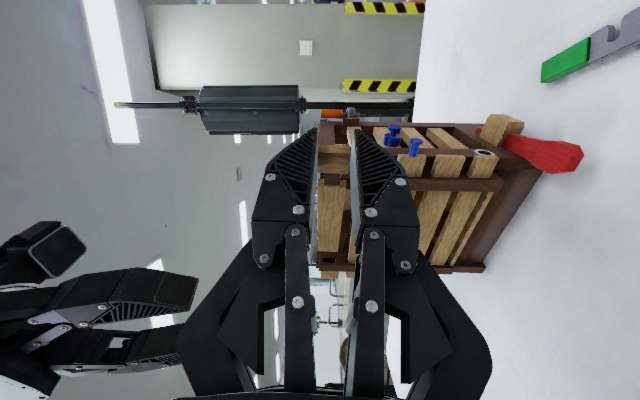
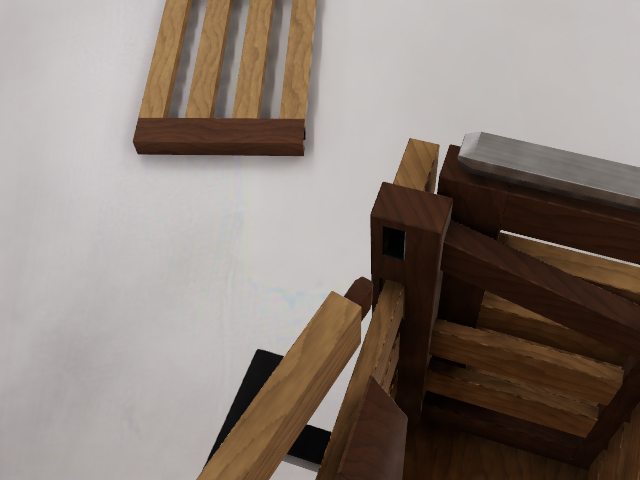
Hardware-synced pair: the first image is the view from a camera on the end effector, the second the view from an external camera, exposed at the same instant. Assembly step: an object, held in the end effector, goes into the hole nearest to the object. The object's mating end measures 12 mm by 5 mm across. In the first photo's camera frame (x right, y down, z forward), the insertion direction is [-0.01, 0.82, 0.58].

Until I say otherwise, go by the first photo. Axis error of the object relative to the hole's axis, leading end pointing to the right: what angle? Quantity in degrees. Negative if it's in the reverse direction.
-1

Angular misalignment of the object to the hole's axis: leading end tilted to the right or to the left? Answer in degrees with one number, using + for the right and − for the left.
-1

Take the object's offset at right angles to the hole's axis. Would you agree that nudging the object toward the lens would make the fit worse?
Yes

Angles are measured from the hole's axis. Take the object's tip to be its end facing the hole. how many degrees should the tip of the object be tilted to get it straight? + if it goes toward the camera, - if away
+14°

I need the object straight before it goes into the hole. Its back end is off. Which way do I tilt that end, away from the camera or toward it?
Away from the camera.

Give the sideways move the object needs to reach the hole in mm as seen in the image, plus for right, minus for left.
+2.1 mm

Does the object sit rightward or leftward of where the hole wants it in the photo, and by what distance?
Leftward, 2.1 mm

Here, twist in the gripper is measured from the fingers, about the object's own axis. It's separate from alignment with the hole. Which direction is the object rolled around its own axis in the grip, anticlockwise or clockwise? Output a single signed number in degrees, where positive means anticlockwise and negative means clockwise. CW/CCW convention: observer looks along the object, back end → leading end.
-1
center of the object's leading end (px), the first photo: x=327, y=252
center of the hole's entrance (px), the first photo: x=329, y=260
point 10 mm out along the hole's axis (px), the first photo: x=329, y=254
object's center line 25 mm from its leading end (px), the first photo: x=328, y=241
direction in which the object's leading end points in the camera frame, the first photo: [0.00, 0.66, 0.76]
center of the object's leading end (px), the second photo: x=367, y=287
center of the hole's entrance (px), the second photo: x=394, y=244
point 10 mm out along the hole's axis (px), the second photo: x=383, y=274
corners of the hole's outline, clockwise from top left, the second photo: x=384, y=227, x=404, y=232, x=403, y=260, x=383, y=255
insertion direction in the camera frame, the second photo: [0.33, -0.81, 0.49]
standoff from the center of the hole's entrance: 16.5 mm
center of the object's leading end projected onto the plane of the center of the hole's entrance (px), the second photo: x=385, y=238
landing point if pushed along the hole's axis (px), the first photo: x=327, y=261
